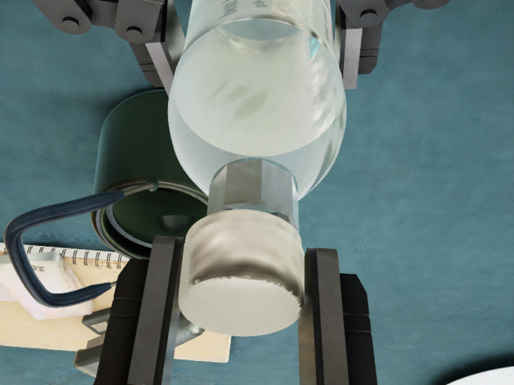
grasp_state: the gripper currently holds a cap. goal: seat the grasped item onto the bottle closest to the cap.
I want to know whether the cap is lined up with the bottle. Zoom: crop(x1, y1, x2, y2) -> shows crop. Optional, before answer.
crop(160, 160, 370, 370)
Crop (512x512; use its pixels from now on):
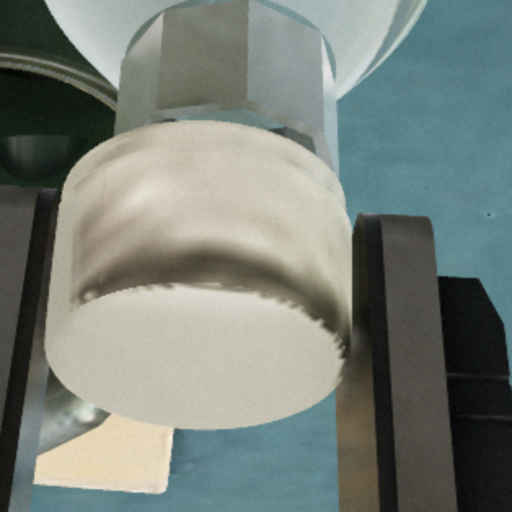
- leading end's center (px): [203, 205]
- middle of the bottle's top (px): [226, 174]
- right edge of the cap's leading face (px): [345, 211]
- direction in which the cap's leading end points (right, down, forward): [0.02, -0.77, 0.64]
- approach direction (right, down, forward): [0.03, -0.74, 0.68]
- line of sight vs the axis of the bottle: 51°
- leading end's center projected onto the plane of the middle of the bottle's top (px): [206, 150]
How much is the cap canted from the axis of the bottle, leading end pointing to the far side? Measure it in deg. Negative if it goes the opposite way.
-3
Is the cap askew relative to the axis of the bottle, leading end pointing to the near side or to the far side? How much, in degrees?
near side, 3°
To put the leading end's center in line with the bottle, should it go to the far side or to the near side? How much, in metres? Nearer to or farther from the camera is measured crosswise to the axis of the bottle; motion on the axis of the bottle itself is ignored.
far side, 0.004 m
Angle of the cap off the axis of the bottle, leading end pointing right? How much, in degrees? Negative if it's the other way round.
0
